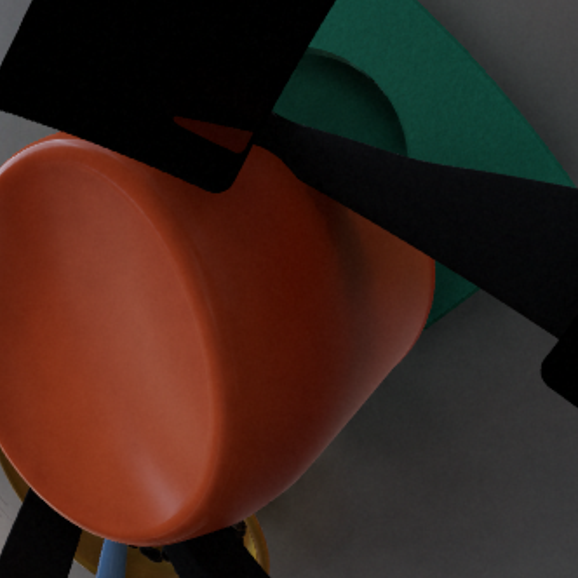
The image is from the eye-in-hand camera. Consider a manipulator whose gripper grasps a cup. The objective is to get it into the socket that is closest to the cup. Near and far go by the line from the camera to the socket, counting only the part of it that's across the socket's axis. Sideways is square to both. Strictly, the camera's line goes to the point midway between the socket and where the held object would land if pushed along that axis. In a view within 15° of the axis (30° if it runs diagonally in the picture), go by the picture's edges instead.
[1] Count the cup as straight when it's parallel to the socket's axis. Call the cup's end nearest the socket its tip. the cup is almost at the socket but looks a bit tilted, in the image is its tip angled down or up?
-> its tip is angled down.
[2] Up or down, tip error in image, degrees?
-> Down 10°
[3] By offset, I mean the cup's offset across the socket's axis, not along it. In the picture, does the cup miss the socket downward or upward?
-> It misses downward in the picture.
